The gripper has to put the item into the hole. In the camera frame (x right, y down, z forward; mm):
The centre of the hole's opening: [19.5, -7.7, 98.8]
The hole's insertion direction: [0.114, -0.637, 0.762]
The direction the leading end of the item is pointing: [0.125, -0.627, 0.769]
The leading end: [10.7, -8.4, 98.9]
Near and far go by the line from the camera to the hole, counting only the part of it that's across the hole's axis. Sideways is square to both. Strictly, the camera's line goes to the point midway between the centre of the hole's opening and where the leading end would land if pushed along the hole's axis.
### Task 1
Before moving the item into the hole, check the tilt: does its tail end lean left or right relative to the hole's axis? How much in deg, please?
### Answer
1° left
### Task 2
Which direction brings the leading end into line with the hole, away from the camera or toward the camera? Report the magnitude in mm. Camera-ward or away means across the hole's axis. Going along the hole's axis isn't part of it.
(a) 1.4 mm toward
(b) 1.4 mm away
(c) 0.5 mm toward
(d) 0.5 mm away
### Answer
b
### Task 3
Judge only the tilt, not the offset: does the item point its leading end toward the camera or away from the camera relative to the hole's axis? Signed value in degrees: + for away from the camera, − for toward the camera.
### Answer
1
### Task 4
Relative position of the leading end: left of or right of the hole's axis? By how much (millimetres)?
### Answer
8.6 mm left
